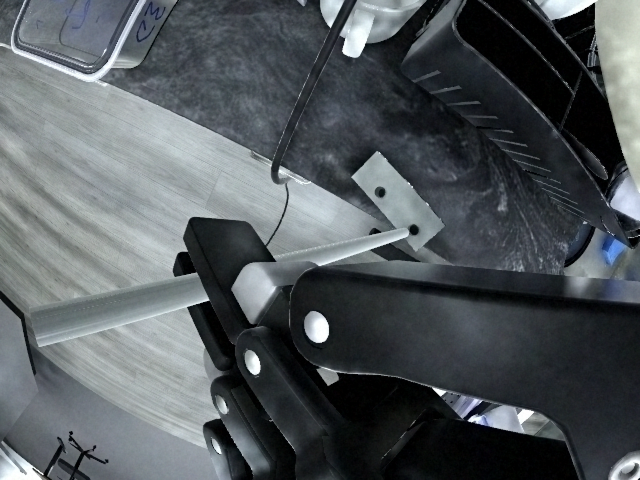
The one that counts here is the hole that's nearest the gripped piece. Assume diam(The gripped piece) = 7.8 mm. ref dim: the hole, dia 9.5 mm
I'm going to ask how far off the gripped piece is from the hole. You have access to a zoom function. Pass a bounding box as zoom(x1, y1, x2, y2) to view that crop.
zoom(360, 200, 460, 300)
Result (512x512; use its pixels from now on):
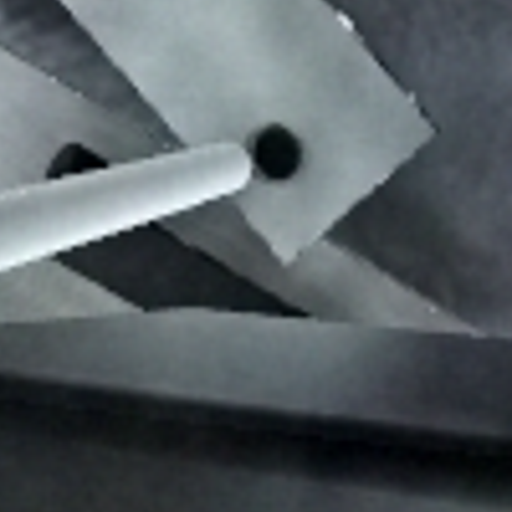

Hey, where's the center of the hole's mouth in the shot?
(271, 154)

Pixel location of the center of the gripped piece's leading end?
(227, 166)

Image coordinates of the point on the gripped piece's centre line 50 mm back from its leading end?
(119, 197)

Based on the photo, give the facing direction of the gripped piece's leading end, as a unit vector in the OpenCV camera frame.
[0.54, -0.10, 0.84]

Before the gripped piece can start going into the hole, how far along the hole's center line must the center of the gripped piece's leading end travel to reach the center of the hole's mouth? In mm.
Unclear when looking along the axis: probably 0 to 13 mm. A look from the side would help.

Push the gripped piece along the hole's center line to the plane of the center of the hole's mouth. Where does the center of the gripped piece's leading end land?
(231, 166)

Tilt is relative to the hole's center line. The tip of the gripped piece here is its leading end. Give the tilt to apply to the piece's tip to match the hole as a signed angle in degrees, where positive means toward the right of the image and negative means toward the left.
-7.1°

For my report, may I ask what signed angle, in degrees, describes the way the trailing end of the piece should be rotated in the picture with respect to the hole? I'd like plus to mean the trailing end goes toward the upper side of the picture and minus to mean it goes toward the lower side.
+2.5°

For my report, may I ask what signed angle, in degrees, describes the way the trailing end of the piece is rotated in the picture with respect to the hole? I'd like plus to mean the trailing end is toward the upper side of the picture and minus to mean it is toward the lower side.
-2.5°

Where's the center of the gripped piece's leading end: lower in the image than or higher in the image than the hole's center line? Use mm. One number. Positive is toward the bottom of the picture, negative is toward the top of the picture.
2.0

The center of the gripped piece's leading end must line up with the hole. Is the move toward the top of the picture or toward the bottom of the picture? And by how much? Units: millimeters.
up, 2.0 mm

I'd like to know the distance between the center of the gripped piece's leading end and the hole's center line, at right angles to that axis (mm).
6.8 mm
